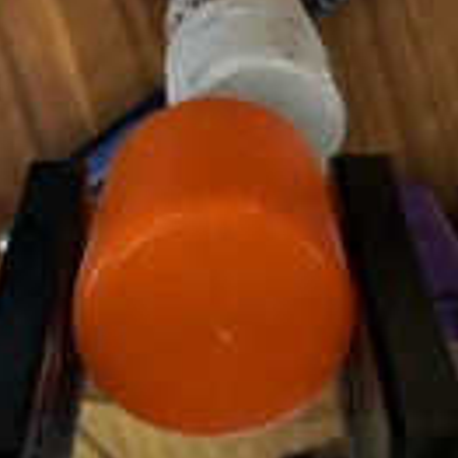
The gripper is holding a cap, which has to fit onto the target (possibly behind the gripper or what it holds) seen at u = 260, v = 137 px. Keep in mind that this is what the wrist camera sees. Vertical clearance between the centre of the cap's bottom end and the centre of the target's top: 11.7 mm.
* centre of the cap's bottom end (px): (214, 197)
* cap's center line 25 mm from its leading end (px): (221, 326)
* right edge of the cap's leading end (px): (323, 178)
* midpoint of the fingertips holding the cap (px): (213, 216)
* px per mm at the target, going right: 7.2
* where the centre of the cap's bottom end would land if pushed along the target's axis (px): (209, 154)
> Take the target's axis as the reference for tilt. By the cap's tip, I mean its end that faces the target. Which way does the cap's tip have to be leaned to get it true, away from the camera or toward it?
Toward
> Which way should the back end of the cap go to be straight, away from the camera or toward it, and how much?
Away from the camera, 2 degrees.
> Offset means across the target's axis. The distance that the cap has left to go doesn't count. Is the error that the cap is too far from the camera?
Yes
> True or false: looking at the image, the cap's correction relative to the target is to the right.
True
